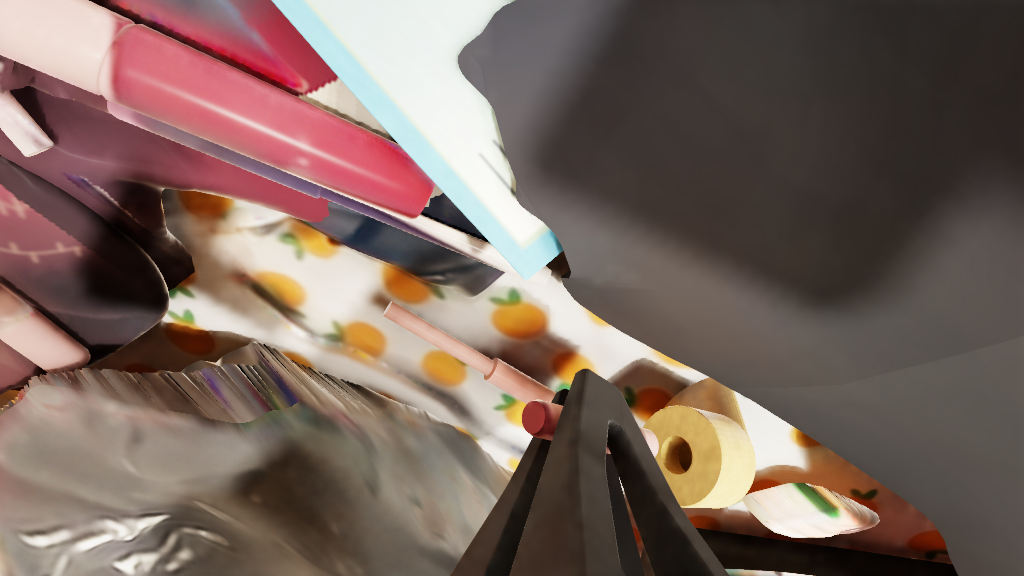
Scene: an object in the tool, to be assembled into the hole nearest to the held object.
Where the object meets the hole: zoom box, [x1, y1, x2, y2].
[610, 400, 720, 510]
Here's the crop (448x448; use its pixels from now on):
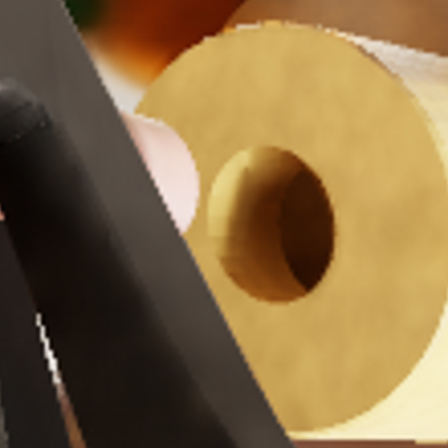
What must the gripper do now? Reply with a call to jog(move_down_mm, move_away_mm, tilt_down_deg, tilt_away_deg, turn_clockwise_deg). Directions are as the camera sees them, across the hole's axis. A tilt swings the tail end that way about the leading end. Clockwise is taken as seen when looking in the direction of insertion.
jog(1.5, 2.5, 4, -1, 0)
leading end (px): [146, 184]
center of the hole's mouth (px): [270, 223]
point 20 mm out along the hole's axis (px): [115, 203]
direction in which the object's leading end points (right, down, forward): [0.72, 0.32, 0.61]
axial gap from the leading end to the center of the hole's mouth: 20.1 mm
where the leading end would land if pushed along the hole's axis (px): [301, 206]
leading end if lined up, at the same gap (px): [114, 203]
